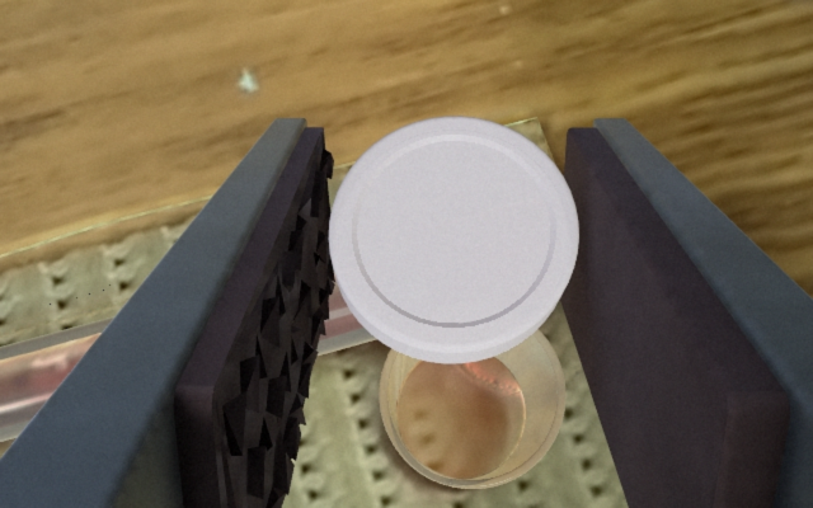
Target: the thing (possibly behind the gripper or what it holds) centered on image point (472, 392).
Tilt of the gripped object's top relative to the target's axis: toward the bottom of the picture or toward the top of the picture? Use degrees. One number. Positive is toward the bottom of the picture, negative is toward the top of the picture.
-2
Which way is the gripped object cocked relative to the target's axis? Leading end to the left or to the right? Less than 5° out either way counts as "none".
none
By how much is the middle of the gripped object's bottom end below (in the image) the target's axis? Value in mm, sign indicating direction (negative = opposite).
-12.5
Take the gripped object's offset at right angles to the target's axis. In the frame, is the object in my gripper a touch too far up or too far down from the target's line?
up
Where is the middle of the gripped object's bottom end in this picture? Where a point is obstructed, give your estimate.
(451, 246)
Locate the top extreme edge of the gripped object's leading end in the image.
(449, 136)
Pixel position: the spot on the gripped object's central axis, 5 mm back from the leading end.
(452, 230)
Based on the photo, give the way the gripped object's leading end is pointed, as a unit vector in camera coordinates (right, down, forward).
[0.02, 0.29, 0.96]
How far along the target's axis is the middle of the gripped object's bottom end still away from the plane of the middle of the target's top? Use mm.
Can't tell exactly from nearly end-on: probably 13 to 24 mm. A look from the side would settle it.
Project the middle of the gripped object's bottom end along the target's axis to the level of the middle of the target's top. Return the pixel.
(445, 284)
